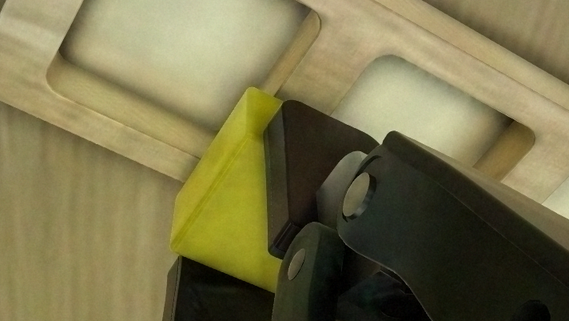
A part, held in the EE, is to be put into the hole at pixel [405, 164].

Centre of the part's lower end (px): [278, 173]
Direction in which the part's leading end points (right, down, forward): [-0.02, -0.61, 0.79]
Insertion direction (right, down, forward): [-0.03, -0.61, 0.79]
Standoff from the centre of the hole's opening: 1.1 mm
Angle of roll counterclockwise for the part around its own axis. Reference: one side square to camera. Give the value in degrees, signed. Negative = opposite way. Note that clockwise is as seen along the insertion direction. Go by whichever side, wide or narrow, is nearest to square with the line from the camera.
-31.1
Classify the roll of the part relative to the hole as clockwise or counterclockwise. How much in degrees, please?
0.8° counterclockwise
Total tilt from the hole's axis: 0.3°
